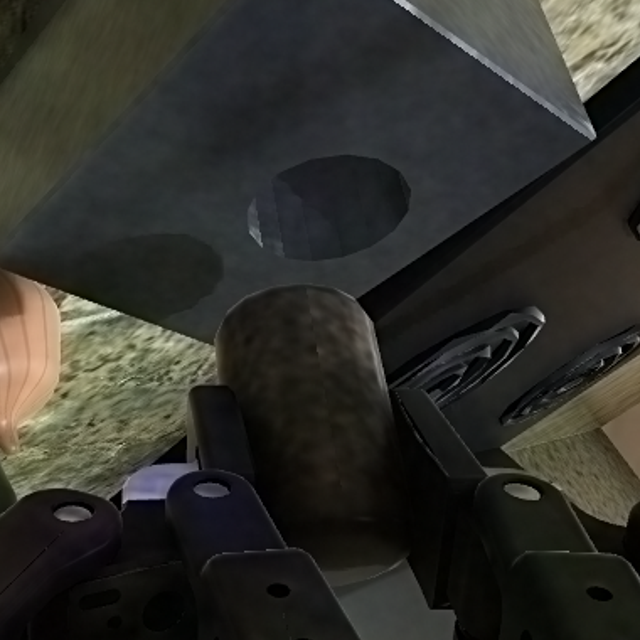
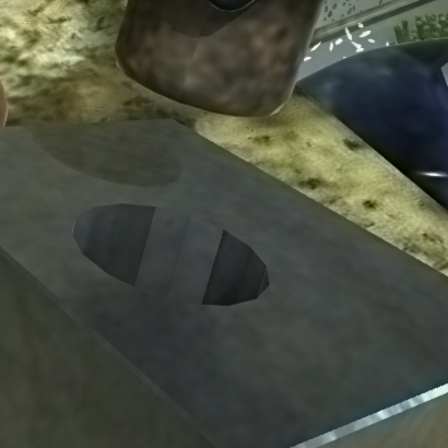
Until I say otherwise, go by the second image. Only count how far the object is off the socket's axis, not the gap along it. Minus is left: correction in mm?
3 mm
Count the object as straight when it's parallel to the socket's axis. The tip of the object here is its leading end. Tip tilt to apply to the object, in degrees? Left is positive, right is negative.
-2°
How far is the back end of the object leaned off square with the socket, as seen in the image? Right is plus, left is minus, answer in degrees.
2°
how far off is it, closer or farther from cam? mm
farther, 11 mm
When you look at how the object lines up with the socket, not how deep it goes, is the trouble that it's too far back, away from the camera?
Yes
